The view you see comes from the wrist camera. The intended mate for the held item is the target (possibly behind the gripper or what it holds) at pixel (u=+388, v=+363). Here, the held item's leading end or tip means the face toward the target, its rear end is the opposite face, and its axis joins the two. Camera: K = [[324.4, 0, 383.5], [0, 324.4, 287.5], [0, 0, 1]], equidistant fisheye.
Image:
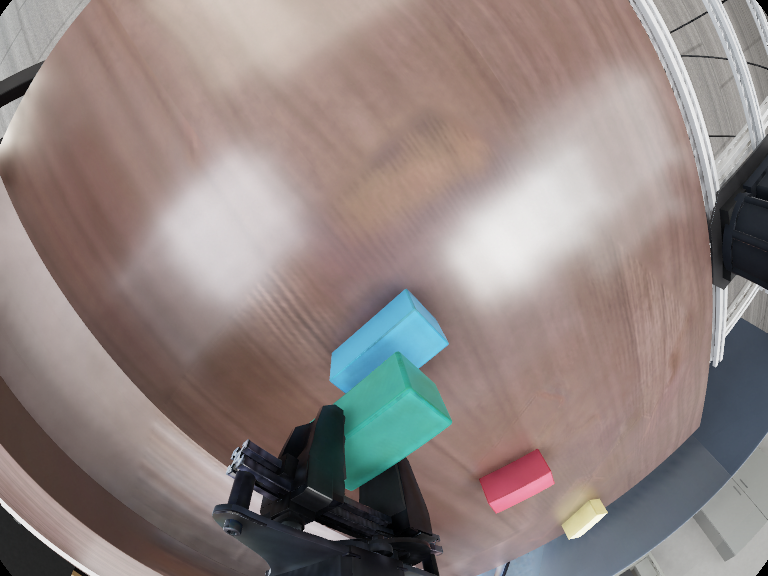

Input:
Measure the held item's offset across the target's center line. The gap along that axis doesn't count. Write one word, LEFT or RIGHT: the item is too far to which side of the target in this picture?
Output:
LEFT
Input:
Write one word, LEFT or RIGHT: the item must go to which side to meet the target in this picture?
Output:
RIGHT
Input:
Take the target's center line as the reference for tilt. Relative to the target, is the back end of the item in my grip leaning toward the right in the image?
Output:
Yes
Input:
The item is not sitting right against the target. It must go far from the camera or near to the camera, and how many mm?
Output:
Near to the camera, by 10 mm.
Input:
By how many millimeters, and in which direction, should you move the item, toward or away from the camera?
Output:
10 mm toward the camera
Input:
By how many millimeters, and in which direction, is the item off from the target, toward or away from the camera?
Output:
10 mm away from the camera
